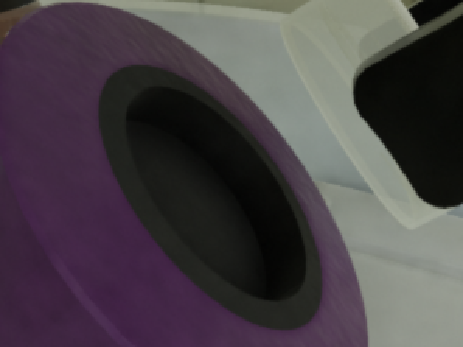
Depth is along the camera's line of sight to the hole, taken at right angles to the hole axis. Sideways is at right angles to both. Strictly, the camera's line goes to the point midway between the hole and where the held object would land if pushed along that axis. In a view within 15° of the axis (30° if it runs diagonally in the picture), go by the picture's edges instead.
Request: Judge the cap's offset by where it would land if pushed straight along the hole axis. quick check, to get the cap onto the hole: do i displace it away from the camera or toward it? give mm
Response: toward the camera, 5.5 mm
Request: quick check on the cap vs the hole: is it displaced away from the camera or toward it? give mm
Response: away from the camera, 5.5 mm
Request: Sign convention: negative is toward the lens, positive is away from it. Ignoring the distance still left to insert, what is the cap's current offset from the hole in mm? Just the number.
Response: 5.5
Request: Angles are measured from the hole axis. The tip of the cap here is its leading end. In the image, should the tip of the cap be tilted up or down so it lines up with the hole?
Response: down
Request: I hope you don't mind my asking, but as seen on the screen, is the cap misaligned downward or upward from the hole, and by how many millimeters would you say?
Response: Downward, 3.6 mm
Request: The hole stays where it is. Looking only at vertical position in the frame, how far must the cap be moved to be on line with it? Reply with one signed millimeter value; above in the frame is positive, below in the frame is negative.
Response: +3.6 mm
